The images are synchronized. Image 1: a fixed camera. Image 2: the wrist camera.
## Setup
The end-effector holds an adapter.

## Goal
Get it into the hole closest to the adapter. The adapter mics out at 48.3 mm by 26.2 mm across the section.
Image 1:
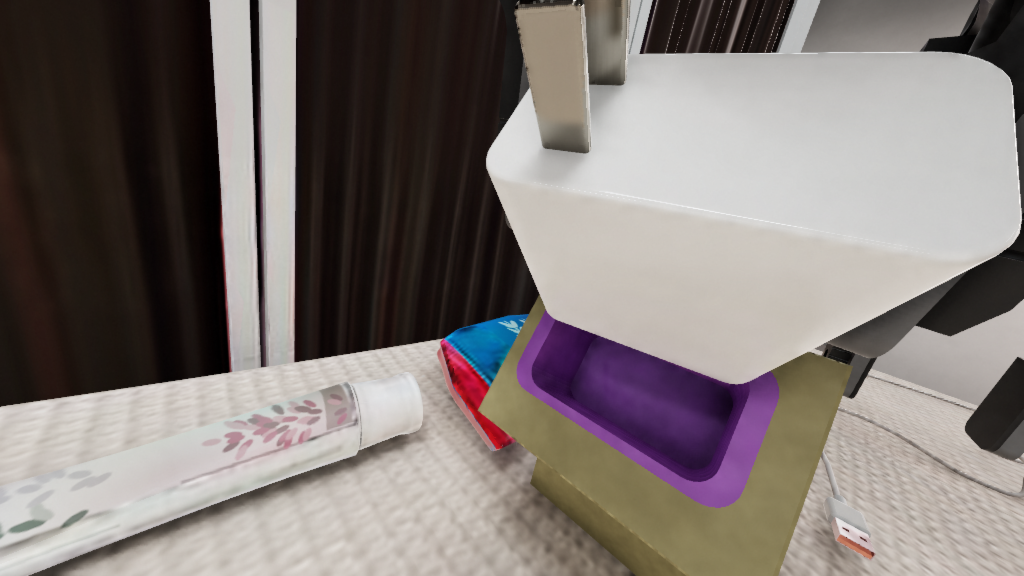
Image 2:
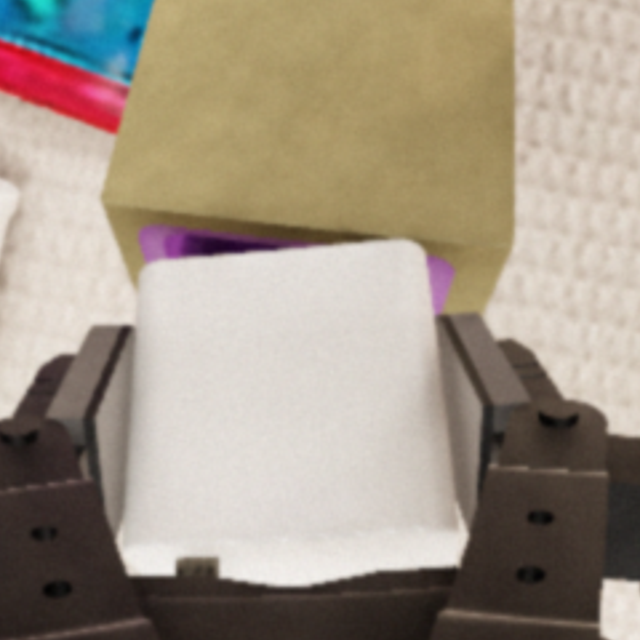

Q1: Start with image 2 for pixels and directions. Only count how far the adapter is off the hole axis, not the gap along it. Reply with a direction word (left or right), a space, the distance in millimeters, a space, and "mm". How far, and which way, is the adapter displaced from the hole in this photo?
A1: left 1.3 mm

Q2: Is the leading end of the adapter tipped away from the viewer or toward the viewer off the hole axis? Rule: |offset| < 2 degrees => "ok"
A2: Away

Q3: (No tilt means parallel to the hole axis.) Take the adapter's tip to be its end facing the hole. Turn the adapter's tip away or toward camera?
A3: toward

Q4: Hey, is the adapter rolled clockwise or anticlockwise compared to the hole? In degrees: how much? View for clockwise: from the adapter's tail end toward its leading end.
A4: Anticlockwise, 6 degrees

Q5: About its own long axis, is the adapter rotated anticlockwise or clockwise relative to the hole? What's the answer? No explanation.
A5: Anticlockwise

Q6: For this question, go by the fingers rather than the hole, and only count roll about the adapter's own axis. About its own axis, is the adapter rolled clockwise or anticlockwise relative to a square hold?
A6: Anticlockwise

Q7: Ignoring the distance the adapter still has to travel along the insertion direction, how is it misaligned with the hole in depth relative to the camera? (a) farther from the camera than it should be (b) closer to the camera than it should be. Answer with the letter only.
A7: b

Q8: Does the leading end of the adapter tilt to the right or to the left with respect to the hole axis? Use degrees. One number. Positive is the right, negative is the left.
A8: -9

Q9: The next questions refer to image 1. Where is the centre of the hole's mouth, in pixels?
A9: (623,376)

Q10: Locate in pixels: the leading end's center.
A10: (648,300)

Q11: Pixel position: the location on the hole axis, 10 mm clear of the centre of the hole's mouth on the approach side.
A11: (616,369)

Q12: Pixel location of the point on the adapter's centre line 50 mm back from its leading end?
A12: (699,114)

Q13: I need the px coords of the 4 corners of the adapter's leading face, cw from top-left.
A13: (576,236), (776,285), (752,393), (538,314)

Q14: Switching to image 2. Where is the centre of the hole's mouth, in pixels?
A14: (294,278)

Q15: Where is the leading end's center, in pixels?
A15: (285,290)

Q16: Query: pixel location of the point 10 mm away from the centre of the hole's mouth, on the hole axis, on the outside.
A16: (287,325)

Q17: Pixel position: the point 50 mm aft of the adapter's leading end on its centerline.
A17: (294,570)

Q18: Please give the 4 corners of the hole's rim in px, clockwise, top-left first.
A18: (159,230), (431,261), (415,319), (176,291)

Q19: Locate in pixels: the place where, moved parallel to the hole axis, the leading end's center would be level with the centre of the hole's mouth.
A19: (293,235)

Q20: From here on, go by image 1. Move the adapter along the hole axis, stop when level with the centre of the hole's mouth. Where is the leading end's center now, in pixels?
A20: (653,314)

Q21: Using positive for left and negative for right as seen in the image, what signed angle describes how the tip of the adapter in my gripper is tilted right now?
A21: 12°

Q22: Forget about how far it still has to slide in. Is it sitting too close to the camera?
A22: No

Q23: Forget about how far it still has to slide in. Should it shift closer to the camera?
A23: Yes
